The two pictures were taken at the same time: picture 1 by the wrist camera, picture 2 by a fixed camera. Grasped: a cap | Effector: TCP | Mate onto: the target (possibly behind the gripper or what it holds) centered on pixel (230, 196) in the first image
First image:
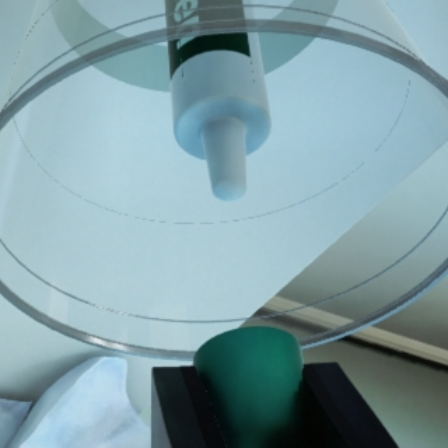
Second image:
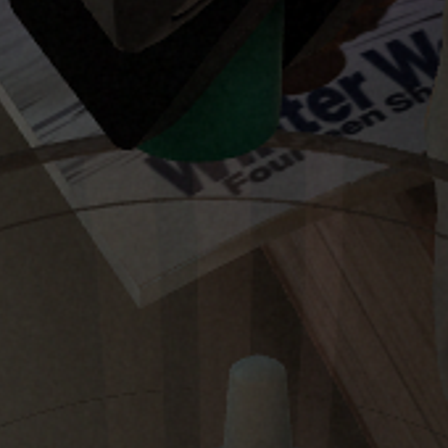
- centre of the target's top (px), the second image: [257, 359]
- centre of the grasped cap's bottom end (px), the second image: [198, 126]
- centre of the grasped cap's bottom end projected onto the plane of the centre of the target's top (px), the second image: [199, 334]
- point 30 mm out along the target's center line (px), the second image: [258, 112]
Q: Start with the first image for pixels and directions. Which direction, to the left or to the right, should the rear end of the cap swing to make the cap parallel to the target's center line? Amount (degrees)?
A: 0°
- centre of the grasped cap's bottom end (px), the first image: [245, 352]
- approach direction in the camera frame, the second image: [0.04, 0.87, 0.49]
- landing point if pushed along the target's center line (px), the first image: [229, 225]
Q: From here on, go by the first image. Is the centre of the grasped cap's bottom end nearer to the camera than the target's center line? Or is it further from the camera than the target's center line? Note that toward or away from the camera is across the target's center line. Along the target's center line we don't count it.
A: further
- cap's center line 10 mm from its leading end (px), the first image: [251, 409]
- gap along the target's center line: 26 mm
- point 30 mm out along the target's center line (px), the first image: [250, 348]
